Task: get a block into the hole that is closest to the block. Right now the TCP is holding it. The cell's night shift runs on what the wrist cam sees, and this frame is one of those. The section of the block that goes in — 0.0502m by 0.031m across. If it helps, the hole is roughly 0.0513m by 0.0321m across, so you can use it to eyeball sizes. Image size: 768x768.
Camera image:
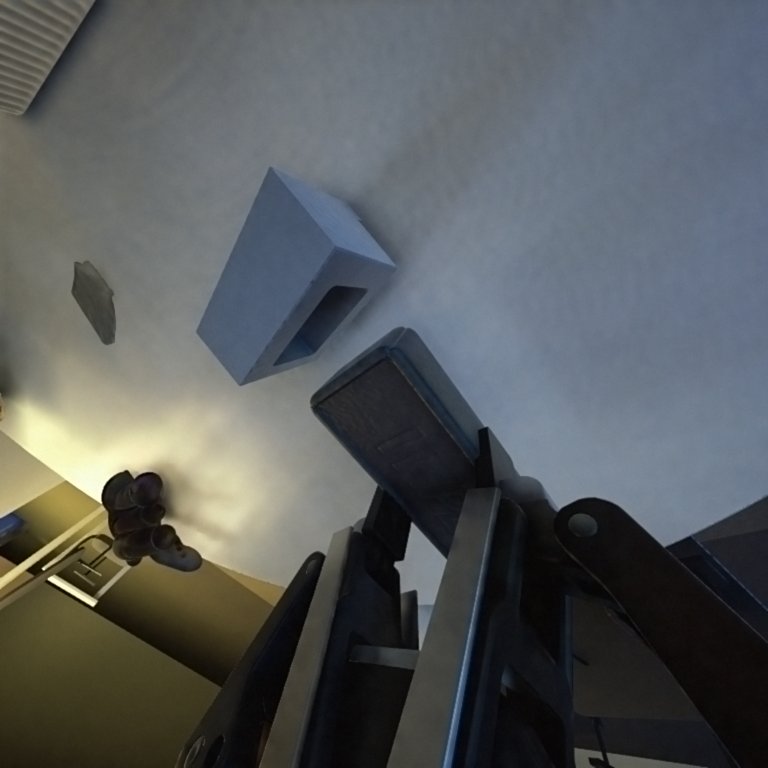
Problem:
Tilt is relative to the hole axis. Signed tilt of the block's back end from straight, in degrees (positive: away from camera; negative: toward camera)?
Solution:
+13.3°

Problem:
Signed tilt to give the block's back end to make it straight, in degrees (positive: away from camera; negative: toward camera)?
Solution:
-13.3°

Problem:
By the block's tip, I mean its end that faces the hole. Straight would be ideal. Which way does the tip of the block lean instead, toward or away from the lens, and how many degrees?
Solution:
Toward the lens, 13.3°

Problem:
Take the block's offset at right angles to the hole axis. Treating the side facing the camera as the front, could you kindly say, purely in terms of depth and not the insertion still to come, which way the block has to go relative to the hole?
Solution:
Toward the back
